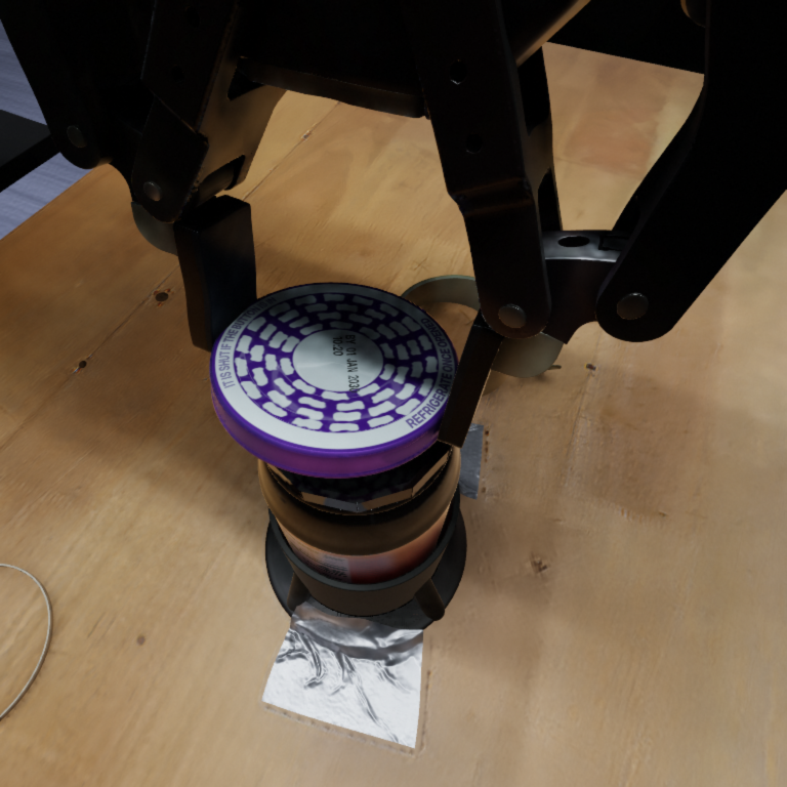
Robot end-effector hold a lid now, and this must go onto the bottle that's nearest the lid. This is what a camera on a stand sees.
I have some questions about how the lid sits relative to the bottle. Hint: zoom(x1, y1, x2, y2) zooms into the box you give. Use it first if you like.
zoom(180, 210, 540, 570)
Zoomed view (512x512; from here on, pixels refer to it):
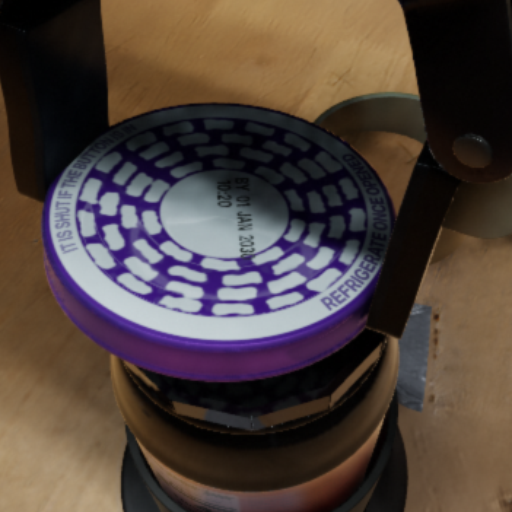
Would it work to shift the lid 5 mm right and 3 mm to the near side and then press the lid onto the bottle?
No. Tilt the lid's upper end 6° left and 9° to the near side, pivoting on its bottom. Then make that move, and slide it straight on.
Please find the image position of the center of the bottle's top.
(251, 279)
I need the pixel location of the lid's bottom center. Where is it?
(224, 237)
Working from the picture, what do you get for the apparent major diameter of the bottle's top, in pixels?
285 px
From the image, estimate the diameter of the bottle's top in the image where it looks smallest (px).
244 px
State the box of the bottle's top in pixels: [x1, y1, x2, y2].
[107, 172, 391, 417]
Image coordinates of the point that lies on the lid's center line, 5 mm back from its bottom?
(224, 219)
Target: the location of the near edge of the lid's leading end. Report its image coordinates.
(242, 383)
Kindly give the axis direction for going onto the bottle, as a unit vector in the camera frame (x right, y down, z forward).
[-0.02, 0.54, 0.84]
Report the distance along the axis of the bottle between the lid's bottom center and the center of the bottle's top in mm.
13 mm
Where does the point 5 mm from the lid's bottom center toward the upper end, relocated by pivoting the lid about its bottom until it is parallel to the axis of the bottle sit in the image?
(222, 222)
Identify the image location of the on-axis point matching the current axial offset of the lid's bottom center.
(248, 245)
